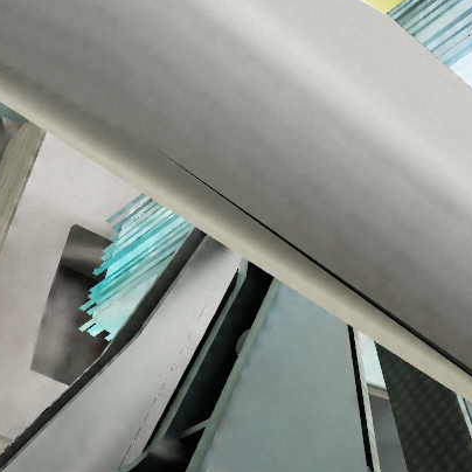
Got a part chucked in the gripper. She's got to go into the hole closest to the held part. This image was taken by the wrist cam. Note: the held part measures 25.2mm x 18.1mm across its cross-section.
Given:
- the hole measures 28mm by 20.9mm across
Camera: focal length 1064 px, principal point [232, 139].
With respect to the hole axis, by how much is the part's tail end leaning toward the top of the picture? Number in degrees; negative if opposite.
9
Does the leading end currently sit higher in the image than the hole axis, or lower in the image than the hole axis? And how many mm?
2.4 mm higher
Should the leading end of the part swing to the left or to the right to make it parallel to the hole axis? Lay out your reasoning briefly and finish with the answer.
Leading end at [129, 298]
50 mm back along its center line: [330, 157]
If it were straight, that would be at [283, 190]
The difference has a component of 57.6 px to the right
At about 6.12 px/mm, that's 57.6 / 6.12 = 9.4 mm
Its tail end leans asin(9.4 / 50) = 11° that way, so its leading end points to the left
Answer: Right
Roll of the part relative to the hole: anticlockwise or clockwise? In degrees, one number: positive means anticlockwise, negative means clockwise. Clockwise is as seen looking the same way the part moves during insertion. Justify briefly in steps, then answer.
Across its leading end, its midline runs from [87, 270] to [169, 324]
Matched to the hole, that would run from [86, 274] to [169, 320]
So it's rolled about 5° clockwise
Answer: -5
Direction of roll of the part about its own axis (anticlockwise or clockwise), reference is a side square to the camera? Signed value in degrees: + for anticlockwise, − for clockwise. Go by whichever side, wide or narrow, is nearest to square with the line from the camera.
30
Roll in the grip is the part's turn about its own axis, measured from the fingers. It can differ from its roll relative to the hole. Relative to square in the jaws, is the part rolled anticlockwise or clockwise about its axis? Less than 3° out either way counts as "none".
none
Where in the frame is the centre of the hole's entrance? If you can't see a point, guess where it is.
[102, 315]
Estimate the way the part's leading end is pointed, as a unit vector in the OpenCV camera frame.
[-0.64, 0.50, 0.58]
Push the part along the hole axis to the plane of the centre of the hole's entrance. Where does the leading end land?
[118, 305]
